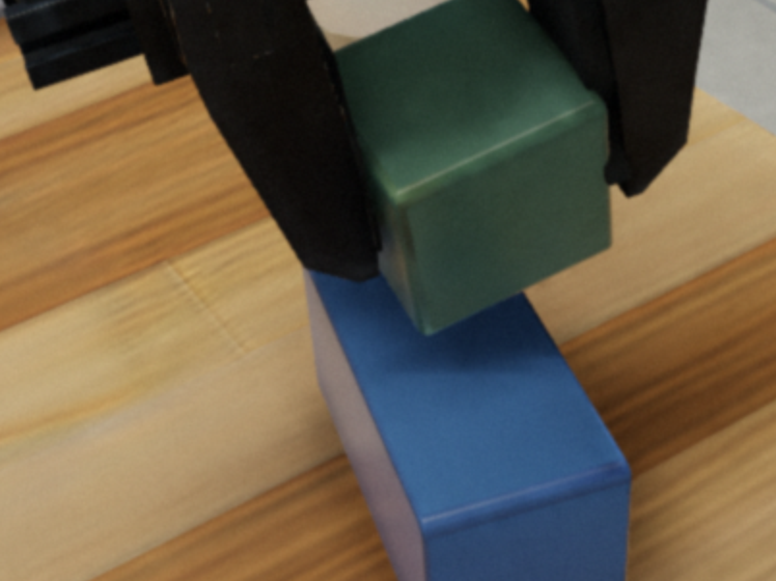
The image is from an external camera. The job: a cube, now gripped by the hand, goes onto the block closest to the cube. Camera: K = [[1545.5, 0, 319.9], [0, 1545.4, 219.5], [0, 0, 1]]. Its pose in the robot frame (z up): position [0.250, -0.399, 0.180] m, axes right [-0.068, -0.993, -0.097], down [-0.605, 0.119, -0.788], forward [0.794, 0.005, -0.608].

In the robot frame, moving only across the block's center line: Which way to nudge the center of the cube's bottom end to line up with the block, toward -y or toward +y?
+y
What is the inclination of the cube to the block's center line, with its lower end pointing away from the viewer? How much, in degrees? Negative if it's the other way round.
+13.5
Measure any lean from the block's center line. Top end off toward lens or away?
toward
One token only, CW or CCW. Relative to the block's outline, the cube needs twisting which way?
CW
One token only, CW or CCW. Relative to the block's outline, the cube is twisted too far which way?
CCW
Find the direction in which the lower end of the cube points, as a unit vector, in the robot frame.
[0.23, -0.09, -0.97]
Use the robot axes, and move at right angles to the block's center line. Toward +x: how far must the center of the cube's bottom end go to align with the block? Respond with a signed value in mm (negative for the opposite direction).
-12.4
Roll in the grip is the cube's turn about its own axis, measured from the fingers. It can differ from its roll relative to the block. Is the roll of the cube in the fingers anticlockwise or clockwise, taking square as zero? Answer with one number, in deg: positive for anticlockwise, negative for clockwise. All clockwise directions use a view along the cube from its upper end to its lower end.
+7.2
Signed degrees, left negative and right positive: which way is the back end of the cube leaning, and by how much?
-3.9°
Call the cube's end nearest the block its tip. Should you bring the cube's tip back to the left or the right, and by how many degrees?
The left, 3.9°
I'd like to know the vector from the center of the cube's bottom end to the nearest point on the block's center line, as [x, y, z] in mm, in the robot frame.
[-12.4, 5.4, 0.0]
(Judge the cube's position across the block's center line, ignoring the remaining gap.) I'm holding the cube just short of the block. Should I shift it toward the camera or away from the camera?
I should shift it toward the camera.
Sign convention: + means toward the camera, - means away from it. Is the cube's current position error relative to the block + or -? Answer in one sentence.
The error is -.
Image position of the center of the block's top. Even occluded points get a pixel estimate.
(450, 348)
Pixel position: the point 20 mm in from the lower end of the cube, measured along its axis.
(458, 134)
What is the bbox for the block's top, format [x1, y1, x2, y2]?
[298, 205, 634, 528]
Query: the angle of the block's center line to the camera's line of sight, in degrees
47.4
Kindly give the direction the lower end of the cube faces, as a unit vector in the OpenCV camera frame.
[0.17, 0.62, 0.77]
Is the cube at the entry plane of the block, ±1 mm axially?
No
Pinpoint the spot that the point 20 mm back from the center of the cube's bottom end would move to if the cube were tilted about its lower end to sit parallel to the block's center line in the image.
(466, 110)
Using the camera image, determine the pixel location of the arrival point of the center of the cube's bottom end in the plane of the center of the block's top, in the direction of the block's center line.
(475, 288)
